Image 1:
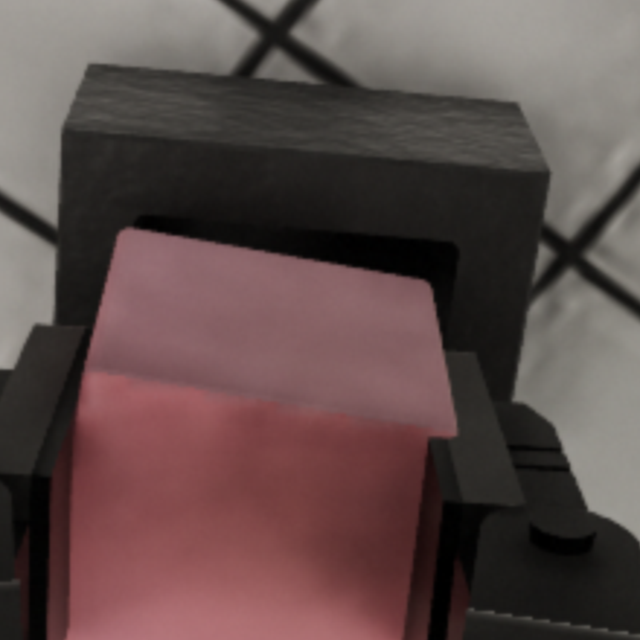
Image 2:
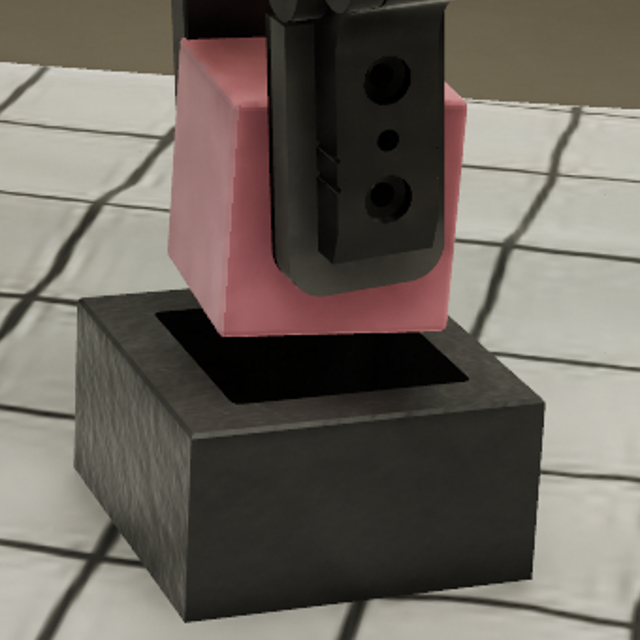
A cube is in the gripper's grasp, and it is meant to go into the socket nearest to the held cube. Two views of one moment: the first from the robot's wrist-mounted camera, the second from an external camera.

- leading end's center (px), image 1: (250, 384)
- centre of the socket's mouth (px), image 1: (283, 371)
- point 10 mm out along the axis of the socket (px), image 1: (283, 412)
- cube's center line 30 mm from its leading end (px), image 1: (242, 541)
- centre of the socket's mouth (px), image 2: (308, 345)
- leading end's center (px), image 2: (303, 293)
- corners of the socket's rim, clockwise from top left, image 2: (152, 312), (376, 292), (472, 381), (233, 405)
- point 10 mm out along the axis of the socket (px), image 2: (311, 279)
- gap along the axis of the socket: 9.5 mm
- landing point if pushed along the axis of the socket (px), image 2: (300, 357)
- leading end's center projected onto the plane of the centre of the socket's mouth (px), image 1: (251, 347)
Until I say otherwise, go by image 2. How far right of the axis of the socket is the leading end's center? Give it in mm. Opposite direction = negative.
-1.1
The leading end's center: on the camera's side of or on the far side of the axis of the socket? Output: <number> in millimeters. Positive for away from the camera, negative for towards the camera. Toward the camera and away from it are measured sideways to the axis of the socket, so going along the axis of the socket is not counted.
-4.5
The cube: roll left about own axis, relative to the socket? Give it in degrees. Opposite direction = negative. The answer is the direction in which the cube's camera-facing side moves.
5
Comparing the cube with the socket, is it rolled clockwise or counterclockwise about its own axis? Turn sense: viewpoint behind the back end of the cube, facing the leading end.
clockwise
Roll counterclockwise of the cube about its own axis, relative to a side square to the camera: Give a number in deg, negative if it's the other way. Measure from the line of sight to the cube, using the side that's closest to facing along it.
17
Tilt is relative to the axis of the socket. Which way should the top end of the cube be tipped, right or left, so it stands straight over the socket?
It should be tipped left.
